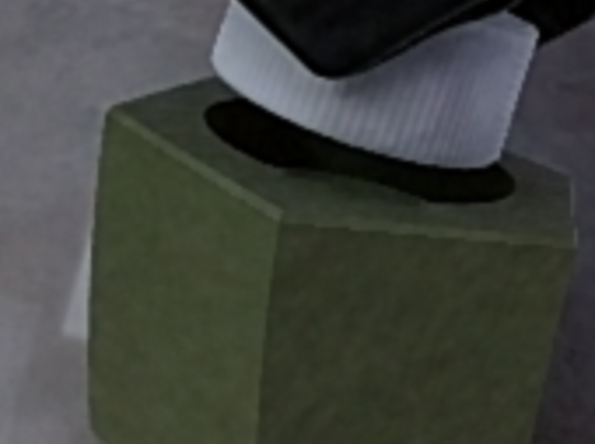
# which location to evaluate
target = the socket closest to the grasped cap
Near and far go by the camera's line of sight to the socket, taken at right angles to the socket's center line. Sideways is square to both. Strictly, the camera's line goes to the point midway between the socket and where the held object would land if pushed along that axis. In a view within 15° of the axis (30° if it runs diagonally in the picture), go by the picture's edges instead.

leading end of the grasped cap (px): [355, 105]
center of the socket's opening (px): [361, 145]
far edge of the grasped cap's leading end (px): [363, 78]
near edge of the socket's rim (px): [353, 190]
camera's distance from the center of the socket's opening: 7.5 cm
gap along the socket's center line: 3.6 mm
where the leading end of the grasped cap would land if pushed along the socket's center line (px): [346, 146]
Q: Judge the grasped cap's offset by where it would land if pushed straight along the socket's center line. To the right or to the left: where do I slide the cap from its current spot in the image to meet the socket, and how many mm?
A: To the right, 1.3 mm
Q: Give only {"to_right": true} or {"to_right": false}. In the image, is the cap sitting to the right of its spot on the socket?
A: {"to_right": false}
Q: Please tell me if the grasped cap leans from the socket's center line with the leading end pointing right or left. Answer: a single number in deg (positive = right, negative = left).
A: -5
